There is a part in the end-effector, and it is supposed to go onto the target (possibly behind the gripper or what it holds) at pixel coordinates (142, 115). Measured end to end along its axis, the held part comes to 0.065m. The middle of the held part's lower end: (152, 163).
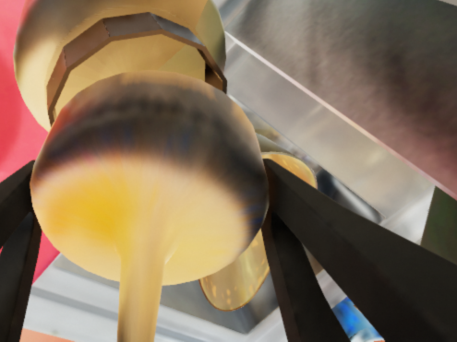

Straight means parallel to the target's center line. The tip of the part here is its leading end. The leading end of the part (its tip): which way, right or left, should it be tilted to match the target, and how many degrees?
Left, 14°
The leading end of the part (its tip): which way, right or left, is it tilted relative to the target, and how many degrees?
Right, 14°
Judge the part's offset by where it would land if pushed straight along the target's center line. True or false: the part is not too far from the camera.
False
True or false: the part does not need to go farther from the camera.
True
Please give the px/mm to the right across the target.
3.3
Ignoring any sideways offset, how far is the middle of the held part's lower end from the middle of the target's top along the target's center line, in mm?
10 mm
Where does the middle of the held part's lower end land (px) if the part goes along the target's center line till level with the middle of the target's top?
(144, 142)
